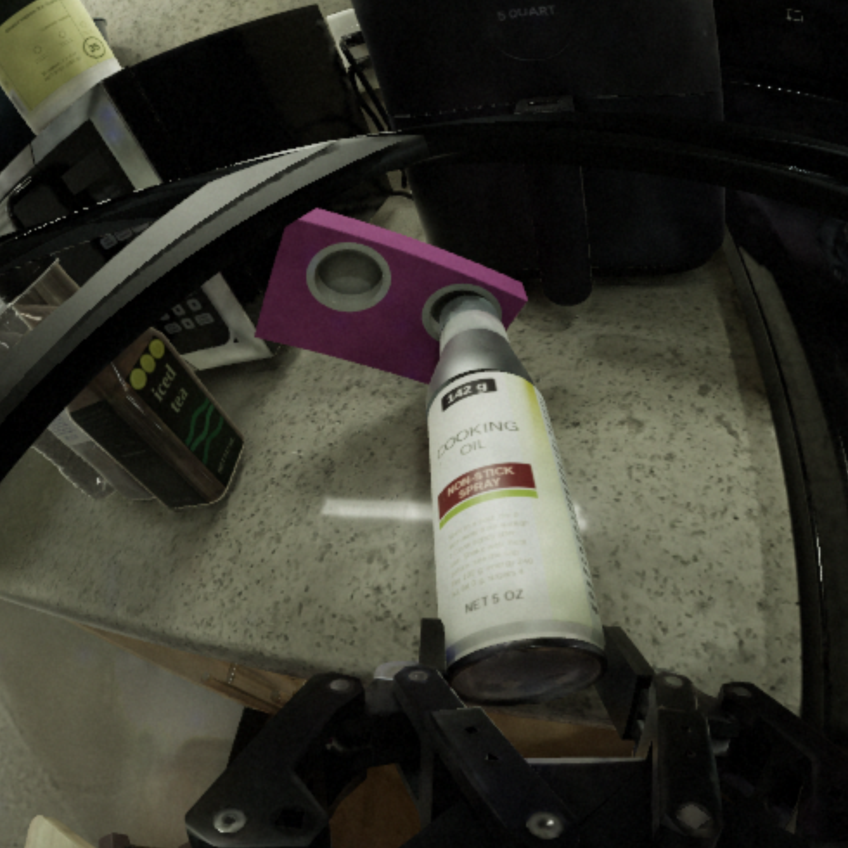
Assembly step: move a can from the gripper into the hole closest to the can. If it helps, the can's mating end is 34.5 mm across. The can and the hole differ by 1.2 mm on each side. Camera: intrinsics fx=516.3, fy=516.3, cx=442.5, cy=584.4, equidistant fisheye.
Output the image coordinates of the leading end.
(468, 319)

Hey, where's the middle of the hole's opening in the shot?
(461, 316)

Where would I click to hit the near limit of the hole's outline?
(458, 289)

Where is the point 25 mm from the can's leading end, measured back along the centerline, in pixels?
(473, 341)

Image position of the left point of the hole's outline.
(429, 320)

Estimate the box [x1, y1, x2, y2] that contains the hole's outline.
[429, 290, 494, 341]

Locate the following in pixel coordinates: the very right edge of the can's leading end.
(498, 315)

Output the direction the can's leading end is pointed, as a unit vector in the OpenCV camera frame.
[-0.05, -0.86, 0.51]

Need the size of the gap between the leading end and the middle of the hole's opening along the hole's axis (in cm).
0.12 cm

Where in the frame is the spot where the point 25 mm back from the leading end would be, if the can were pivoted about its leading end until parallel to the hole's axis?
(472, 344)

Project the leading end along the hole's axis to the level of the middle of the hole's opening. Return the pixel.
(468, 318)

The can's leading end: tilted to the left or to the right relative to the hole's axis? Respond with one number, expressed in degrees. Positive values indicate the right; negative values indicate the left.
-1

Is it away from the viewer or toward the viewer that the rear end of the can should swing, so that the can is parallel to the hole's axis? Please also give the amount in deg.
Away, 4°

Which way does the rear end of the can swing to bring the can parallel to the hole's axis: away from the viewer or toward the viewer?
Away
